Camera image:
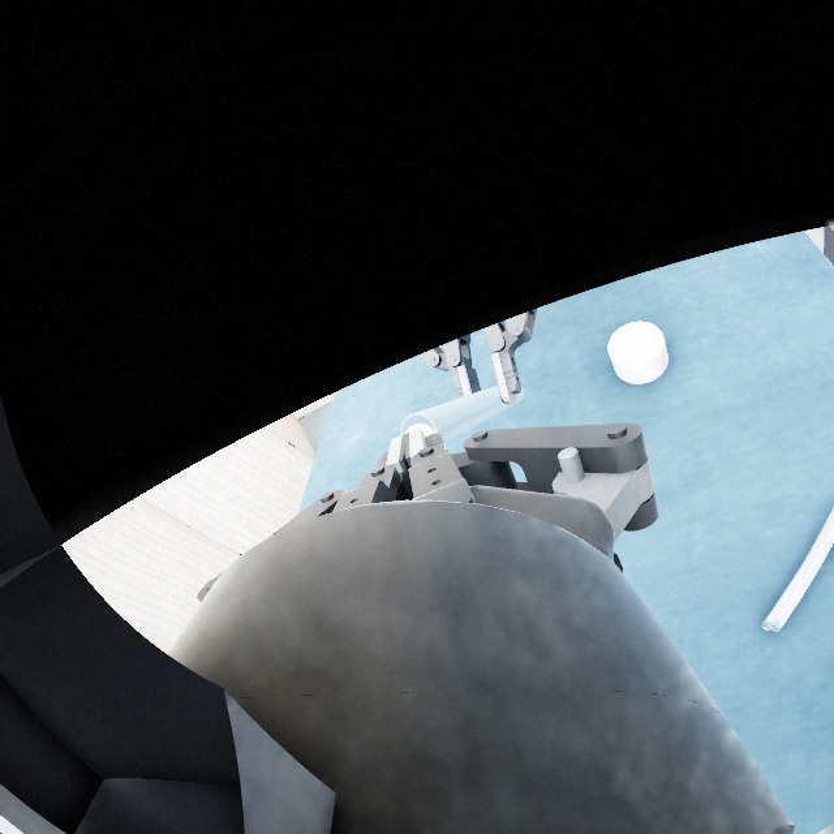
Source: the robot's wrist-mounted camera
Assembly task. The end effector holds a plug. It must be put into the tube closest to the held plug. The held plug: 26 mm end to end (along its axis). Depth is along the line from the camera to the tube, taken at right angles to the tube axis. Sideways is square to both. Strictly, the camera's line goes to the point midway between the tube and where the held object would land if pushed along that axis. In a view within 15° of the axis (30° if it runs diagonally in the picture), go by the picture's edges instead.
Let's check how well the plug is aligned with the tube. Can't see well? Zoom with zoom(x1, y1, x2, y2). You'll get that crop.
zoom(360, 360, 500, 500)
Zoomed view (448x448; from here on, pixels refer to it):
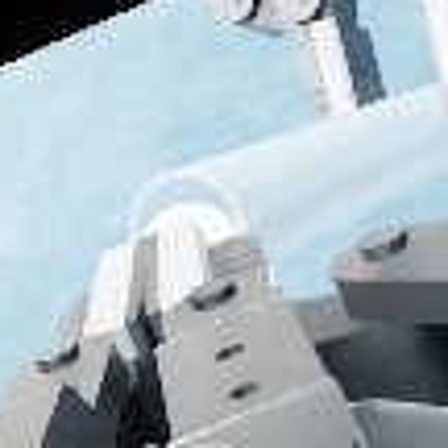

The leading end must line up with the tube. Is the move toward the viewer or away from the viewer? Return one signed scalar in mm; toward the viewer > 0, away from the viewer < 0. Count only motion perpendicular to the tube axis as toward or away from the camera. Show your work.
Leading end at (191, 248), tube at (187, 234)
Gap along the axis ≈ 5.8 mm
Pushed straight in, it lands at (207, 241)
Its miss has a component of 15.6 px toward the viewer
Scale that way ≈ 5.48 px/mm
Offset = 15.6 / 5.48 = 2.8 mm
Answer: -2.8

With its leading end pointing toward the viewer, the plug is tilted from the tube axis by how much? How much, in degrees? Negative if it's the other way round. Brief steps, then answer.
Leading end at (191, 248)
10 mm back along its center line: (191, 270)
If it were straight, that would be at (161, 261)
The difference has a component of 21.1 px toward the viewer
At about 5.81 px/mm, that's 21.1 / 5.81 = 3.6 mm
Its rear end leans asin(3.6 / 10) = 21° that way, so its leading end points away from the viewer
Answer: -21

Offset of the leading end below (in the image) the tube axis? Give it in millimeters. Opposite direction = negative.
+2.3

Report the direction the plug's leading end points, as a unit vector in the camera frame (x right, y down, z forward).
[0.00, -0.27, 0.96]

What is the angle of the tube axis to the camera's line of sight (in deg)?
29°

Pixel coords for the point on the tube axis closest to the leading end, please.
(170, 241)
